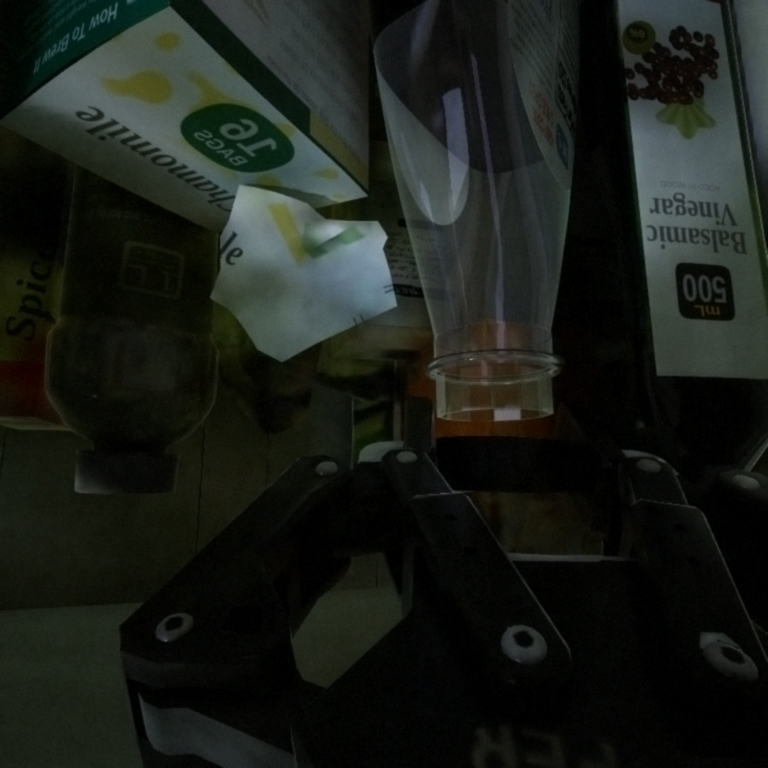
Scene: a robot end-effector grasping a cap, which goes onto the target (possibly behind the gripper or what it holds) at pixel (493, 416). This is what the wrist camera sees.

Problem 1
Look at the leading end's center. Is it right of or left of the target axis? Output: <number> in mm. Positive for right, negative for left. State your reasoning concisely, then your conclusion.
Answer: Leading end at (495, 439), target at (493, 416)
Gap along the axis ≈ 6.4 mm
Pushed straight on, it lands at (495, 418)
Its miss has a component of 1.3 px right
Scale that way ≈ 3.41 px/mm
Offset = 1.3 / 3.41 = 0.4 mm
Final answer: 0.4
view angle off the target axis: 83°
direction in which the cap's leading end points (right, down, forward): [0.02, -0.99, 0.16]
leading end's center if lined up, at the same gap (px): (494, 437)
